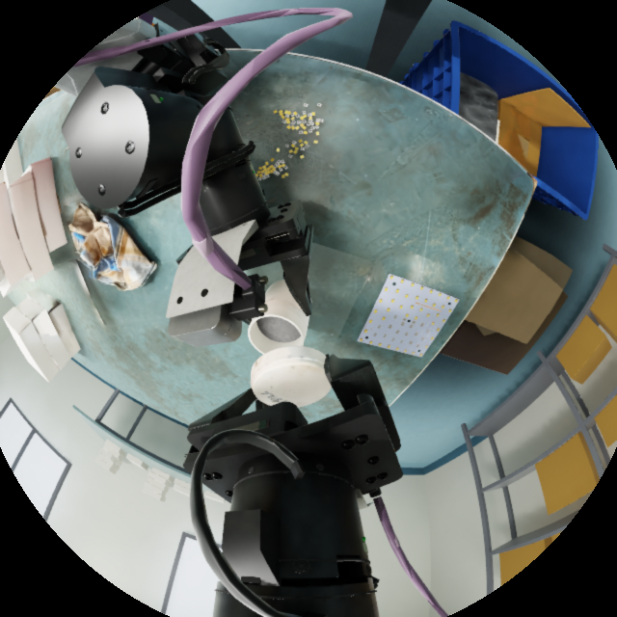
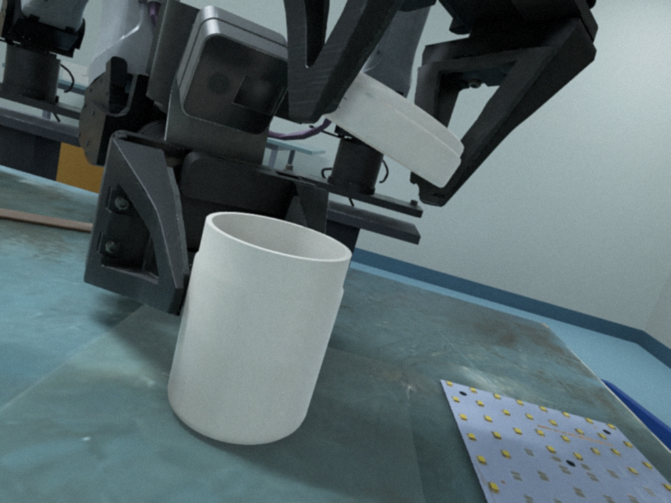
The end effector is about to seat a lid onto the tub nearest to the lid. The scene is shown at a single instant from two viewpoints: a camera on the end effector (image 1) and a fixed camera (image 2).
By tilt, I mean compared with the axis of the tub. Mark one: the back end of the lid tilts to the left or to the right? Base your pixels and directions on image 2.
right
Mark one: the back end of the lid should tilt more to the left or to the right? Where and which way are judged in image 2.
left
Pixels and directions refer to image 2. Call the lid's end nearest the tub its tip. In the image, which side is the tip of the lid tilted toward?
Left
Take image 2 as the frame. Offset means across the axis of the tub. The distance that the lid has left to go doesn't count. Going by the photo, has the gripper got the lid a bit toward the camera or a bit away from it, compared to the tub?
A bit away from the camera, 5.2 mm.
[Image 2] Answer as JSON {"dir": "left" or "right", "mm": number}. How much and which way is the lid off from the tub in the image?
{"dir": "right", "mm": 21.1}
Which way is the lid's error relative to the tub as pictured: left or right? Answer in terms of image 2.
Right
